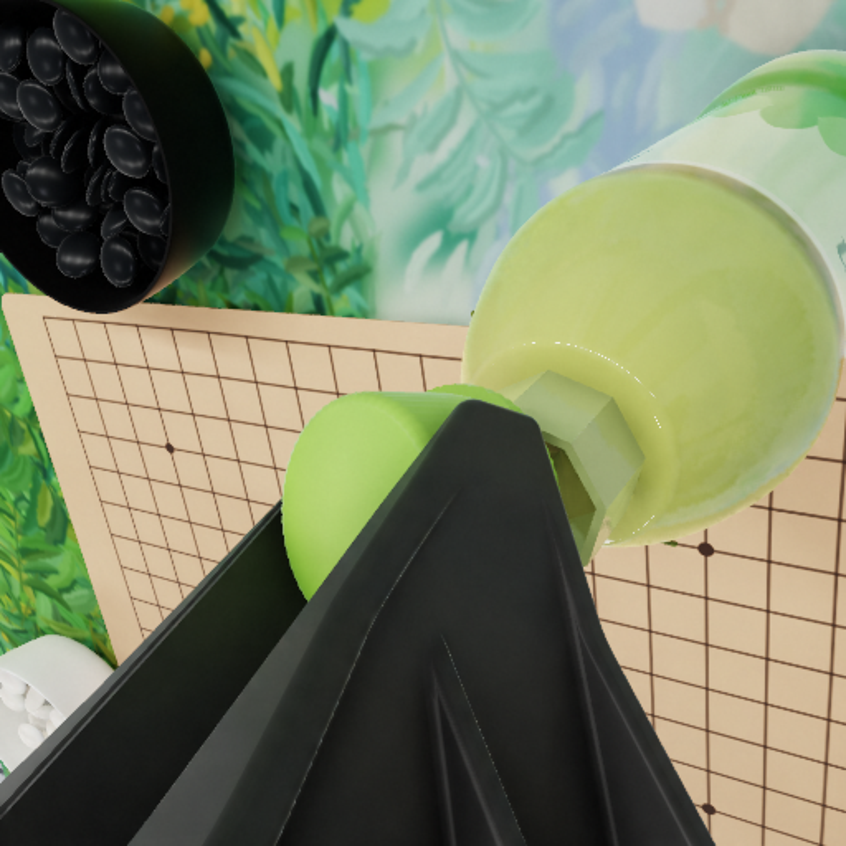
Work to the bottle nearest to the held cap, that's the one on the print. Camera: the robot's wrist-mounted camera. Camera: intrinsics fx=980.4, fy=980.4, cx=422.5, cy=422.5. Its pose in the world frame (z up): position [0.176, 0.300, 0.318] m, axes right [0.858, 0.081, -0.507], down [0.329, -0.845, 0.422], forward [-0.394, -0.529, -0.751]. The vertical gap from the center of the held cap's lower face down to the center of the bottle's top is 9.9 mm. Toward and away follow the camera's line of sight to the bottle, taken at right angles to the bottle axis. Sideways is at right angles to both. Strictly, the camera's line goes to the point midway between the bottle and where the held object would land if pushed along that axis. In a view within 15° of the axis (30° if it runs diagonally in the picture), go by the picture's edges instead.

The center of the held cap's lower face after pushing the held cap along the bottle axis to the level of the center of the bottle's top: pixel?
[496, 474]
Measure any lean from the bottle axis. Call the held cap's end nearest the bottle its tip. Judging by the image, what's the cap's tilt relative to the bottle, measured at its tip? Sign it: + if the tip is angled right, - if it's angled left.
26°
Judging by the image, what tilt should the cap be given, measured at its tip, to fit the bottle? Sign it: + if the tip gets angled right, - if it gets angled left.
-26°
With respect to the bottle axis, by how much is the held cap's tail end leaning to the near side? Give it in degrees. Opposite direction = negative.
9
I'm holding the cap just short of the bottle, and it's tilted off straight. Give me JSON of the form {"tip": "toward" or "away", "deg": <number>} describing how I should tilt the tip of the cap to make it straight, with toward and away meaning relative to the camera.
{"tip": "toward", "deg": 9}
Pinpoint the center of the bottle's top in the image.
[517, 499]
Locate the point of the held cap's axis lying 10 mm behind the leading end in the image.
[409, 513]
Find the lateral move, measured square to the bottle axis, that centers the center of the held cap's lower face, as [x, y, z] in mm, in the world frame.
[3.7, -2.7, 0.0]
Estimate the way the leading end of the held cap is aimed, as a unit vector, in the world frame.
[0.32, -0.32, -0.89]
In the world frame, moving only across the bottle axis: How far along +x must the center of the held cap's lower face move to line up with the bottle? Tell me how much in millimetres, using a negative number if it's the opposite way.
3.7
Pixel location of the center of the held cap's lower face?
[462, 508]
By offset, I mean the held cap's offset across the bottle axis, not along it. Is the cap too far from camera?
No
